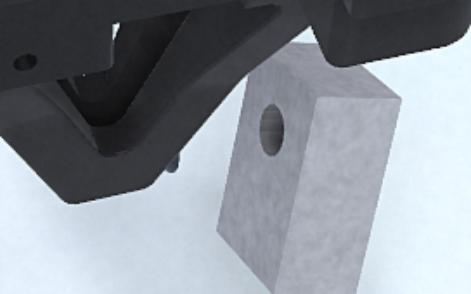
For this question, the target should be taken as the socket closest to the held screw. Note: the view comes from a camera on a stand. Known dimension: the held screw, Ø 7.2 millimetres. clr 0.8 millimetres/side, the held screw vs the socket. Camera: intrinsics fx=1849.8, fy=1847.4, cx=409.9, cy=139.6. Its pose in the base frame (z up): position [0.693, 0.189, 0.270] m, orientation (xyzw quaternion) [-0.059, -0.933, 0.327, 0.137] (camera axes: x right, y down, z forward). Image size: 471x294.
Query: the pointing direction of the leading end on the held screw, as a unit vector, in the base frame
[-0.98, -0.17, -0.11]

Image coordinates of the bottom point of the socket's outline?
[271, 157]

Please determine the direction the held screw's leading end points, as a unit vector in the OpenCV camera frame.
[0.88, -0.08, 0.47]

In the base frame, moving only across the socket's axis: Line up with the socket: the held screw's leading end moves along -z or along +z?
+z

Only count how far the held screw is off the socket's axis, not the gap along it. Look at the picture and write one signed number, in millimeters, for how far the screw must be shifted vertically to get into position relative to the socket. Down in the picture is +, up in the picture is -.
-3 mm

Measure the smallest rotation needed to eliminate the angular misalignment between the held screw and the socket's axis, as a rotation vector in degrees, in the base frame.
[1, -6, -2]

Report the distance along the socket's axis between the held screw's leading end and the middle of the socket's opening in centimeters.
1.7 cm

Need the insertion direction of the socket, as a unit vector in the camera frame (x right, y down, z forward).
[0.85, 0.00, 0.53]

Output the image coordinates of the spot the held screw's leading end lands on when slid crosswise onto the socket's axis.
[178, 129]

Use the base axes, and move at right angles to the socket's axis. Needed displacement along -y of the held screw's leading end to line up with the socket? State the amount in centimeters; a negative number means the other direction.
0.1

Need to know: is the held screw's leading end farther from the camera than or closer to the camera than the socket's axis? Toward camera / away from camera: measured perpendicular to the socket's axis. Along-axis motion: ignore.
Farther

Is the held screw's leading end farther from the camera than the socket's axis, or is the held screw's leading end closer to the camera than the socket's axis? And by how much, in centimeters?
0.3 cm farther

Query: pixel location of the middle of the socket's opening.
[271, 130]

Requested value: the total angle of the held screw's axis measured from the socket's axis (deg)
6
